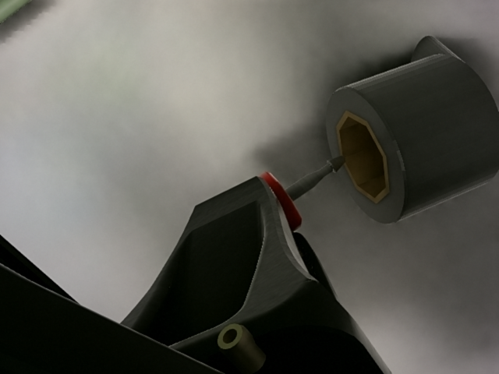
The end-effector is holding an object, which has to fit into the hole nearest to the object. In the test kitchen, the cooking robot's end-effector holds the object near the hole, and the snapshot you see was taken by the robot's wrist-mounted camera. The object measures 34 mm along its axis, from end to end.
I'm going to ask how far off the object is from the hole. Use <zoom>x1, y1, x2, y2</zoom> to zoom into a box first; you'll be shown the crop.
<zoom>250, 70, 450, 270</zoom>
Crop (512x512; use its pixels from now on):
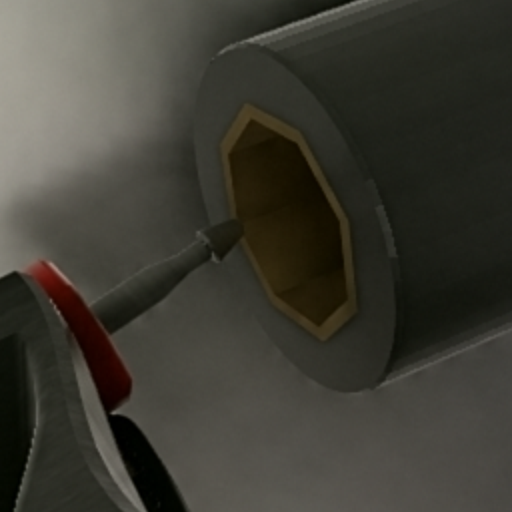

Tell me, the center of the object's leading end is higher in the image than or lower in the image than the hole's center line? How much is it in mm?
higher, 2 mm

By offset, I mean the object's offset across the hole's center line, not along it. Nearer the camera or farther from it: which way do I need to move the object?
Nearer the camera.

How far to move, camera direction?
9 mm toward the camera.

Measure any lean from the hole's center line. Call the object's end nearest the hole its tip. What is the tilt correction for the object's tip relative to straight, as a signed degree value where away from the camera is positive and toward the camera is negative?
+10°

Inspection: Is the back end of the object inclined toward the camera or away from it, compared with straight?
The back end is inclined 10° away from the camera.

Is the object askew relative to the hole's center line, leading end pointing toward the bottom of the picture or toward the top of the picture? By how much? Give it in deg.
up, 13 degrees

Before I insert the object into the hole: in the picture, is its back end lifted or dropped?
Dropped
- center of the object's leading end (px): [241, 224]
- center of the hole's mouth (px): [285, 223]
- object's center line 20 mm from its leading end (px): [88, 328]
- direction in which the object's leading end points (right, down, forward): [0.83, -0.56, 0.07]
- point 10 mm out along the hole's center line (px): [198, 257]
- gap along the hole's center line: 1 mm
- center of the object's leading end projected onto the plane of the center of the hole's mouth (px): [246, 223]
